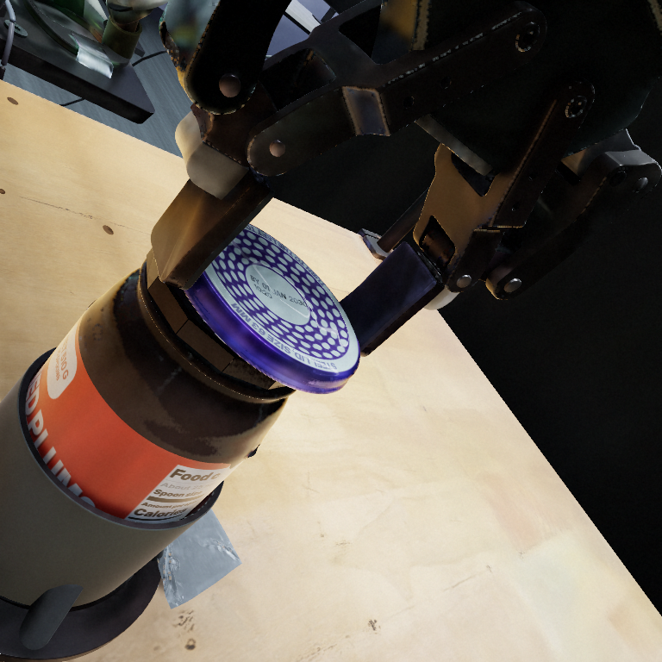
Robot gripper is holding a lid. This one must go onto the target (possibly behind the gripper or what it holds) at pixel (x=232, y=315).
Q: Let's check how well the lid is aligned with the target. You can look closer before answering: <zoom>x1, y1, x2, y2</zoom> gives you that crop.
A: <zoom>30, 140, 430, 540</zoom>
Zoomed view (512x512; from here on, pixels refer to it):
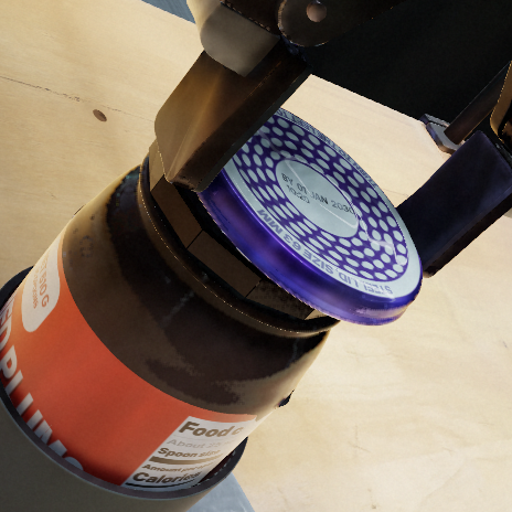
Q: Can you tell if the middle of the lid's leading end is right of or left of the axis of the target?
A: right
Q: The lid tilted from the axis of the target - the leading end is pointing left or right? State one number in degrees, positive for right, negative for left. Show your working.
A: Leading end at (303, 213)
10 mm back along its center line: (329, 185)
If it were straight, that would be at (329, 185)
The difference has a component of 0.6 px right
At about 4.31 px/mm, that's 0.6 / 4.31 = 0.1 mm
Its tail end leans asin(0.1 / 10) = 1° that way, so its leading end points left
Answer: -1
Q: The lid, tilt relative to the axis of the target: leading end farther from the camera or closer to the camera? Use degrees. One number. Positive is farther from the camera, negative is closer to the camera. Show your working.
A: Leading end at (303, 213)
10 mm back along its center line: (329, 185)
If it were straight, that would be at (329, 185)
The difference has a component of 0.3 px farther from the camera
At about 1.7 px/mm, that's 0.3 / 1.7 = 0.2 mm
Its tail end leans asin(0.2 / 10) = 1° that way, so its leading end points closer to the camera
Answer: -1
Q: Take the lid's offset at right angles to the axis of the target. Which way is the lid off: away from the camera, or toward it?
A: toward
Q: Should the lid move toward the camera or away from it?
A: away
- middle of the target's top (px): (258, 225)
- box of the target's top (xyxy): [145, 134, 354, 326]
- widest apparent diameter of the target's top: 254 px
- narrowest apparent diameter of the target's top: 124 px
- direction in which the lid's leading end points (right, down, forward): [-0.66, 0.64, 0.38]
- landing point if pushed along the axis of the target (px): (275, 242)
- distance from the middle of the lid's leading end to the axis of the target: 6.1 mm
